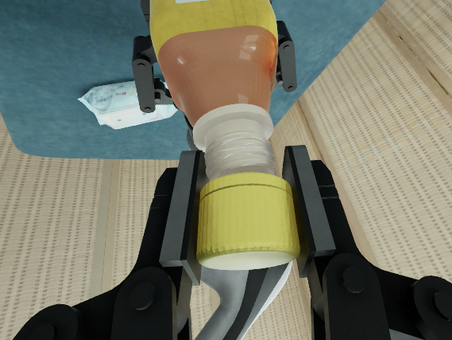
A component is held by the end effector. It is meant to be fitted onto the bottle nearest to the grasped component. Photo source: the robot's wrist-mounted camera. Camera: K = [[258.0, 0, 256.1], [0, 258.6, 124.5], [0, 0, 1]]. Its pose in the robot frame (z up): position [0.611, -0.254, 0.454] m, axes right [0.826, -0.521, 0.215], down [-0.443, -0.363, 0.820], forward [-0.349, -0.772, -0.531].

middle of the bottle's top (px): (242, 178)
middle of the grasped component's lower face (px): (246, 192)
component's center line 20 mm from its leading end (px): (249, 256)
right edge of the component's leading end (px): (291, 188)
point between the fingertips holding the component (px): (245, 176)
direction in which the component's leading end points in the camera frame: [-0.07, -0.79, 0.61]
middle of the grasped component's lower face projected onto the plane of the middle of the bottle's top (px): (242, 172)
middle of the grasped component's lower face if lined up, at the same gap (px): (246, 197)

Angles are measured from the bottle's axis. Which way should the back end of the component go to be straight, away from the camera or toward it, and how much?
Away from the camera, 5 degrees.

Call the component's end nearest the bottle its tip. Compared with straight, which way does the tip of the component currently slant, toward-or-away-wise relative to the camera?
Away from the camera

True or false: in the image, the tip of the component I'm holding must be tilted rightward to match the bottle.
False

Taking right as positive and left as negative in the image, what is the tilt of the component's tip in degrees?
8°

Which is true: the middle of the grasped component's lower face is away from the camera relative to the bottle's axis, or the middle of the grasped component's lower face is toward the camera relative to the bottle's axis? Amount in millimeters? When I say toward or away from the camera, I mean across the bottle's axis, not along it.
toward, 6 mm

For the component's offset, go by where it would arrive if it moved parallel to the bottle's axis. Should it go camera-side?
No.

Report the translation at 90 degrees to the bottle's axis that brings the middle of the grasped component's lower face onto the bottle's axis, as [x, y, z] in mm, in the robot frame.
[-3.1, -4.9, 0.0]

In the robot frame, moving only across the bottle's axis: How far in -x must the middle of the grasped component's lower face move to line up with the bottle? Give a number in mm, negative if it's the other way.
3

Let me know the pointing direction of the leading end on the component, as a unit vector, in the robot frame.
[0.08, -0.15, -0.99]

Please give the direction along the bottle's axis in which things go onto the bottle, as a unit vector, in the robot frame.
[0.00, 0.00, -1.00]

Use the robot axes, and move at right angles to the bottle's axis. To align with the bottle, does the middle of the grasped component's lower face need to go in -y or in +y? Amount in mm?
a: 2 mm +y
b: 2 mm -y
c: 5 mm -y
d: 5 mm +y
c
